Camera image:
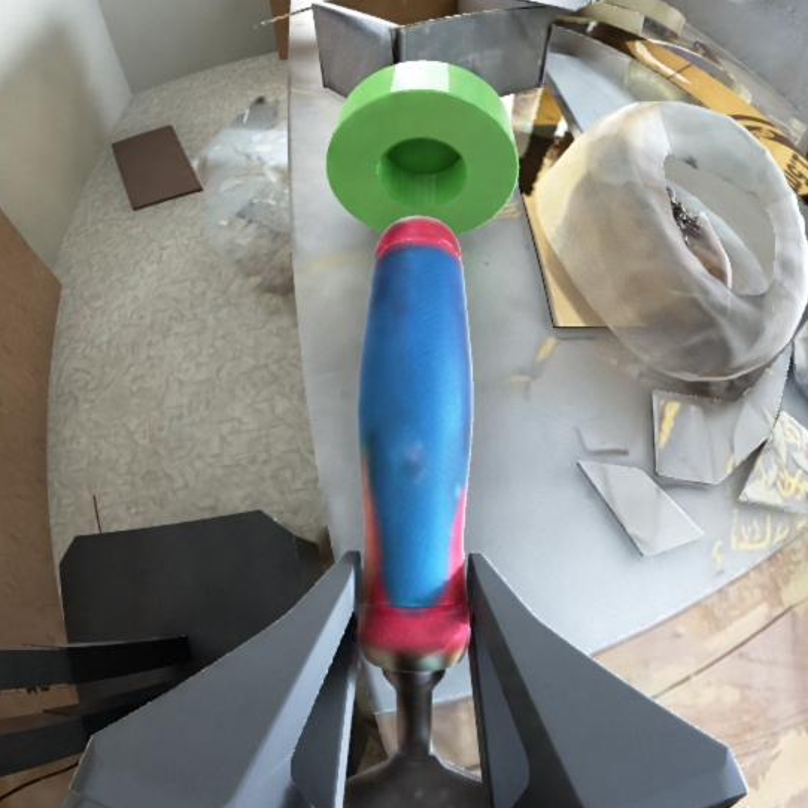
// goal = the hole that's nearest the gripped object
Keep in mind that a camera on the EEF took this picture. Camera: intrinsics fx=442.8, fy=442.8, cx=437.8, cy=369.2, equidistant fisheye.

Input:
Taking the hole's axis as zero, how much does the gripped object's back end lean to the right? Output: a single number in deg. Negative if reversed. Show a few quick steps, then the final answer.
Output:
Leading end at (418, 236)
50 mm back along its center line: (415, 385)
If it were straight, that would be at (411, 380)
The difference has a component of 3.9 px to the right
At about 3.93 px/mm, that's 3.9 / 3.93 = 1.0 mm
Its back end leans asin(1.0 / 50) = 1° that way, so its leading end points to the left
Answer: 1
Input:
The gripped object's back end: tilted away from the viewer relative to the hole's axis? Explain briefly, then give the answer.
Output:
If it were straight, the gripped object would be seen about 45° from end-on
It's seen about 49° from end-on
Its back end leans 49 - 45 = 4° away from the viewer, so its leading end points toward the viewer
Answer: Yes
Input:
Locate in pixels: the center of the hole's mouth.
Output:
(421, 174)
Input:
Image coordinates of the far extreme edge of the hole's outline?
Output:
(419, 207)
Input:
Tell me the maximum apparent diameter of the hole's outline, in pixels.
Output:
91 px
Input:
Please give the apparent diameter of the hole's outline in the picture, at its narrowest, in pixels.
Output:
70 px
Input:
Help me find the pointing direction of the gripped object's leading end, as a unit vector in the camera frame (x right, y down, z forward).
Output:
[0.00, -0.92, 0.40]
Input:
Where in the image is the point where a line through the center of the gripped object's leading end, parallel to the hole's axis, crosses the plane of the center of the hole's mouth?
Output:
(422, 178)
